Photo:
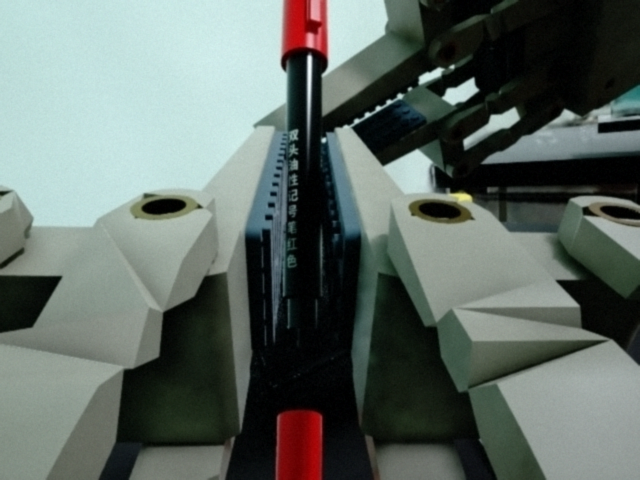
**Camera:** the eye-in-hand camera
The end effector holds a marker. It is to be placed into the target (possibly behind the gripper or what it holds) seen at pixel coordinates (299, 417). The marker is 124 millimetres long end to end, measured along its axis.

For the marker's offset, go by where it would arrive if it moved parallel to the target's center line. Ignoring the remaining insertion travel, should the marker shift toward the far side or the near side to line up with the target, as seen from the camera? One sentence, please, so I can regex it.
It should shift toward the far side.
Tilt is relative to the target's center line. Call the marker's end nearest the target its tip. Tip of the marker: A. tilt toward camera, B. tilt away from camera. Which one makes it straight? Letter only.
A
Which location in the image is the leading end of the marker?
x=302, y=349
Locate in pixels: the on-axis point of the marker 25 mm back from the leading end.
x=302, y=241
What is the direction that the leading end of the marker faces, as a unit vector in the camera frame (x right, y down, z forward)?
[0.00, 0.96, -0.27]
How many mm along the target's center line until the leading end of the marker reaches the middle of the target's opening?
12.9 mm
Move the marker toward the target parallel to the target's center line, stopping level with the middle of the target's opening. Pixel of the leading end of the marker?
x=300, y=408
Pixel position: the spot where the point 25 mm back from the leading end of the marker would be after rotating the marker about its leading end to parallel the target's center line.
x=303, y=260
